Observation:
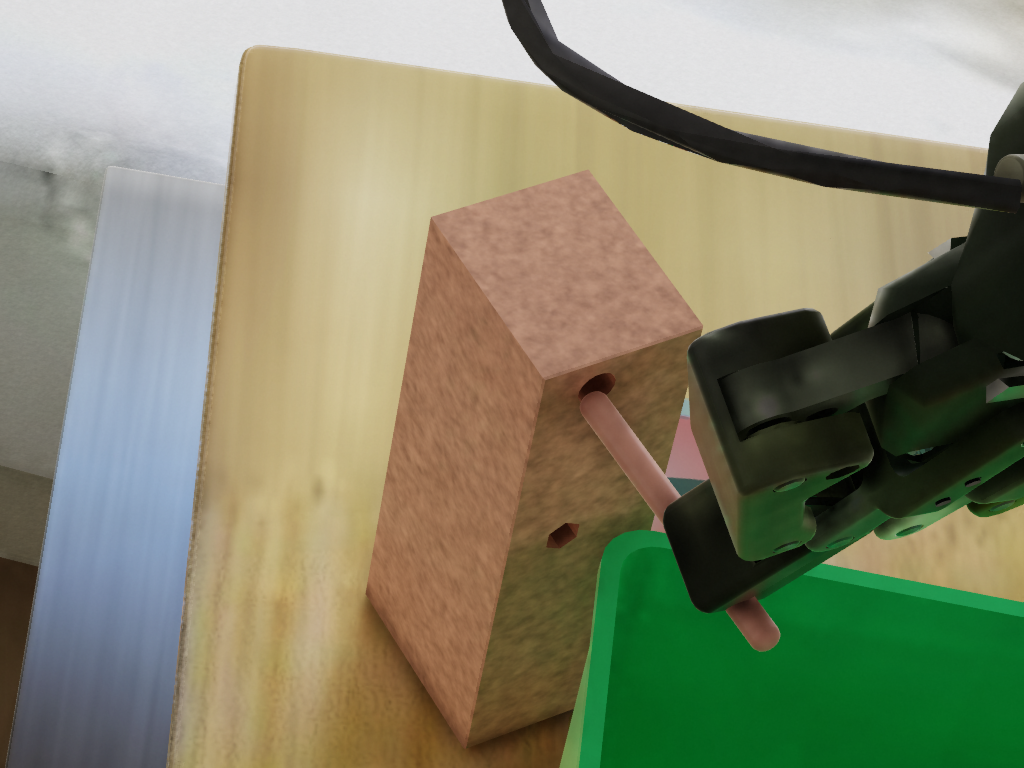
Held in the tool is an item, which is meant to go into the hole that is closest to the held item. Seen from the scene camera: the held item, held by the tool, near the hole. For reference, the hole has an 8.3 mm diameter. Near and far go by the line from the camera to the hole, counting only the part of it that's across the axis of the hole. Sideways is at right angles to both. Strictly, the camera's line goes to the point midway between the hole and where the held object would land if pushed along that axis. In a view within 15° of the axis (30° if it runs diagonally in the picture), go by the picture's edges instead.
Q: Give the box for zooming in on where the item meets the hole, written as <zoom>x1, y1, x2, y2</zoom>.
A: <zoom>500, 350, 670, 520</zoom>
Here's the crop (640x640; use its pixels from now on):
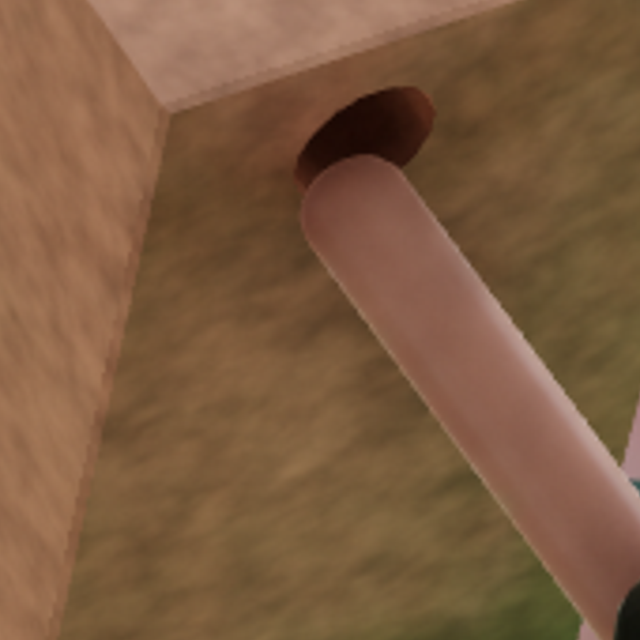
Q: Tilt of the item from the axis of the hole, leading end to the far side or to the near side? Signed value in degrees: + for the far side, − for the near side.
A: -1
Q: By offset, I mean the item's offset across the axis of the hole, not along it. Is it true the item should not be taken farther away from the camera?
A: No
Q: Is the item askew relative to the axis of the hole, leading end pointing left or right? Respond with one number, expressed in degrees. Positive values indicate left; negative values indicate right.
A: +1
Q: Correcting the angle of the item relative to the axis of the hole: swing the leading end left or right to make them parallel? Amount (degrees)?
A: 1° right
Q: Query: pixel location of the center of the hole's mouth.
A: (364, 144)
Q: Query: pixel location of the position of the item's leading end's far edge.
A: (352, 205)
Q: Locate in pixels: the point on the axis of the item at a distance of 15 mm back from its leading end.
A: (486, 386)
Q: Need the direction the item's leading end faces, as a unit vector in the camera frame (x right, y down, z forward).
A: [-0.50, -0.69, 0.52]
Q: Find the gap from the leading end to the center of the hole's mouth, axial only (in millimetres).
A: 1.5
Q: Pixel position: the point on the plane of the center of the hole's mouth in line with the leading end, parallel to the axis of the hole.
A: (321, 161)
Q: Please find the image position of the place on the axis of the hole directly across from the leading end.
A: (378, 164)
